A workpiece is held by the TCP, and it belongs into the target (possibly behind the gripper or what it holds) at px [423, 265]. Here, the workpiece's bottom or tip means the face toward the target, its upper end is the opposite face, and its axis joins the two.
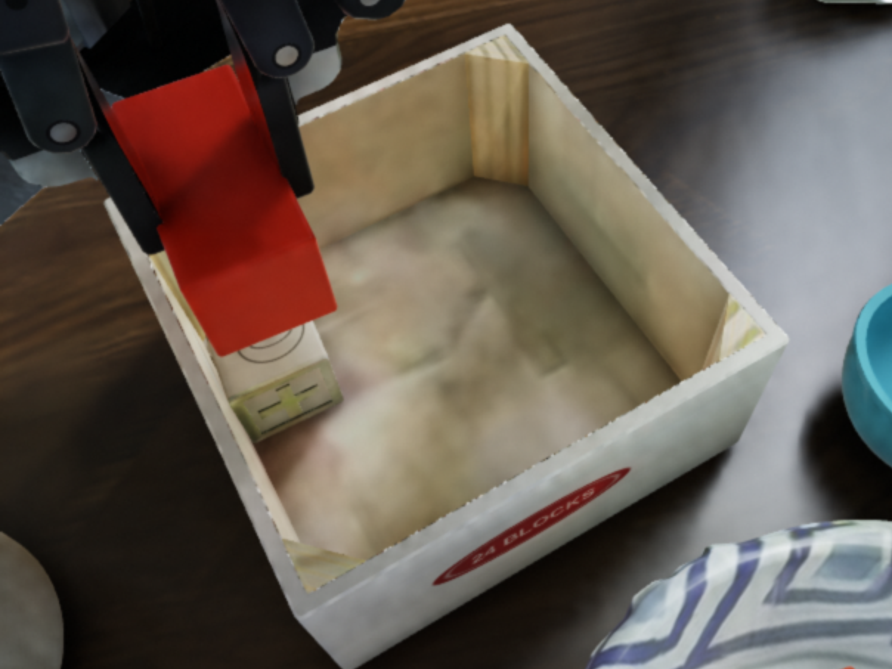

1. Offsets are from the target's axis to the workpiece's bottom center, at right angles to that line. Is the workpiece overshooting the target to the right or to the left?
left
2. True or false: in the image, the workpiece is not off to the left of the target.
False
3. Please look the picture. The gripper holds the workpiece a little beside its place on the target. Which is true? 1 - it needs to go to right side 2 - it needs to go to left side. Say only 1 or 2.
1
